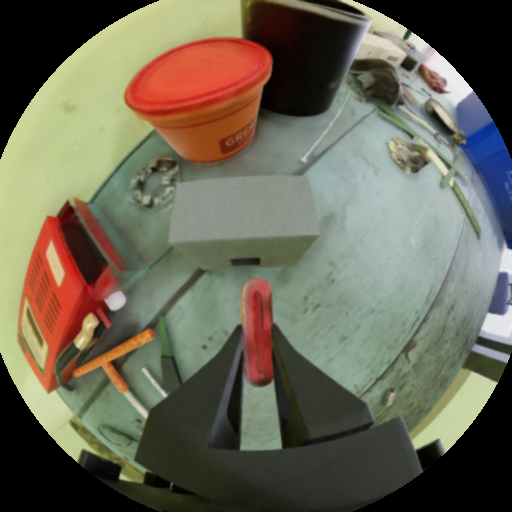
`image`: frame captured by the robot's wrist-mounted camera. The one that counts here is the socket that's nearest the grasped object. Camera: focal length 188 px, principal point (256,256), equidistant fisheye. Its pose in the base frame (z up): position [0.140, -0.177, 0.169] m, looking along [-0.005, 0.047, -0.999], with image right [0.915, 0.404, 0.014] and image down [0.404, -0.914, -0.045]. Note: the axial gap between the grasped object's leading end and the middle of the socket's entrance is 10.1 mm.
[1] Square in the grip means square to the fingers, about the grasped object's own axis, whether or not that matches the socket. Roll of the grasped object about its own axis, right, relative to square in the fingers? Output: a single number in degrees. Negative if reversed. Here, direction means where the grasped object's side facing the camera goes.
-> 9.3
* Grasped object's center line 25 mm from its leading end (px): (255,320)

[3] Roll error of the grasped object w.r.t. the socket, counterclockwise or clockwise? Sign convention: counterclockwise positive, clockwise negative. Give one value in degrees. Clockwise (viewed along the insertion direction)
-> -8.6

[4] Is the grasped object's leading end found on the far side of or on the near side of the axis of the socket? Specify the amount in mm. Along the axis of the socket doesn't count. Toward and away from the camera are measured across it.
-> Unclear from this view: somewhere between 2.0 mm to the near side and 9.0 mm to the far side. A closer look or another angle would help.

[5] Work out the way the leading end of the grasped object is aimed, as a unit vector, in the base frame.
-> [-0.43, 0.89, -0.15]

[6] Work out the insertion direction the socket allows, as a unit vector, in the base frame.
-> [-0.43, 0.87, -0.23]
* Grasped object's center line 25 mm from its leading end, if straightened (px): (256,321)

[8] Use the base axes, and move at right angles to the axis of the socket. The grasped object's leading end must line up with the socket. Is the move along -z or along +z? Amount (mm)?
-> Unclear from this view: probably between 1.0 mm -z and 10.0 mm +z. I'd look again from closer, or from another side.
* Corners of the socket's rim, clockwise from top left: (228,258), (261,257), (260,264), (232,266)

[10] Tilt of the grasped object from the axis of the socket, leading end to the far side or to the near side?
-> Near side
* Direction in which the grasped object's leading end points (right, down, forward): [-0.04, -0.98, 0.19]
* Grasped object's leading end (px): (254,279)

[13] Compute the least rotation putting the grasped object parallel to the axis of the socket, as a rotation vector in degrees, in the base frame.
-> [-4, -2, 0]
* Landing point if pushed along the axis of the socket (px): (253,262)

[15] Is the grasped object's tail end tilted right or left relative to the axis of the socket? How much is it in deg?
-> 0.4° left
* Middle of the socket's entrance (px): (245,262)
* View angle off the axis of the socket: 75.9°
